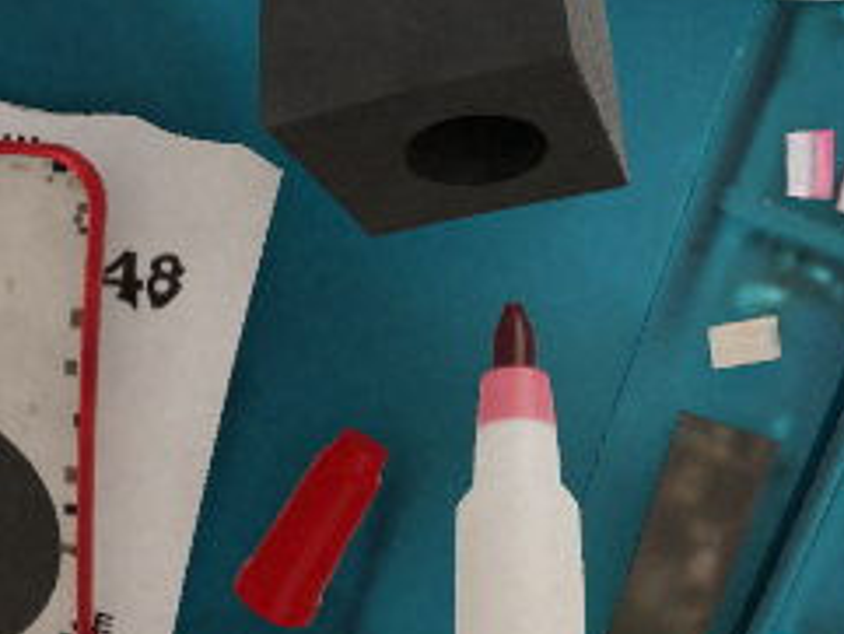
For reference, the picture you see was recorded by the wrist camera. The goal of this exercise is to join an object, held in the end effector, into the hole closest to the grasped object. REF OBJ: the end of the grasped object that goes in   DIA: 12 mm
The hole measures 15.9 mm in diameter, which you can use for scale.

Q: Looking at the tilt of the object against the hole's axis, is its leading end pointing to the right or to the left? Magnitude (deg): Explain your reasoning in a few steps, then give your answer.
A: Leading end at (513, 301)
30 mm back along its center line: (519, 592)
If it were straight, that would be at (538, 593)
The difference has a component of 19.6 px to the left
At about 10.54 px/mm, that's 19.6 / 10.54 = 1.9 mm
Its back end leans asin(1.9 / 30) = 4° that way, so its leading end points to the right
Answer: Right, 4°
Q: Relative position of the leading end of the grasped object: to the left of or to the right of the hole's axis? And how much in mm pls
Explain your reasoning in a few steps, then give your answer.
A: Leading end at (513, 301), hole at (476, 151)
Gap along the axis ≈ 20.5 mm
Pushed straight in, it lands at (497, 129)
Its miss has a component of 23.4 px to the right
Scale that way ≈ 9.28 px/mm
Offset = 23.4 / 9.28 = 2.5 mm
Answer: Right, 2.5 mm
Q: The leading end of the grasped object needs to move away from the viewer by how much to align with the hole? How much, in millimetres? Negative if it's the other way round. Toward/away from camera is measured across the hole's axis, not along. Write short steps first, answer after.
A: Leading end at (513, 301), hole at (476, 151)
Gap along the axis ≈ 20.5 mm
Pushed straight in, it lands at (497, 129)
Its miss has a component of 20.2 px toward the viewer
Scale that way ≈ 4.54 px/mm
Offset = 20.2 / 4.54 = 4.4 mm
Answer: 4.4
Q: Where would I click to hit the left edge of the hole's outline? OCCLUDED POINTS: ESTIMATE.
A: (403, 158)
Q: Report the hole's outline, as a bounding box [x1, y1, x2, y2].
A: [403, 114, 548, 185]
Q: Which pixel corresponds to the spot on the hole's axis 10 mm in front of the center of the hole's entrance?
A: (483, 230)
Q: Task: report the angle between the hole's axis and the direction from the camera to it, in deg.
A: 60°
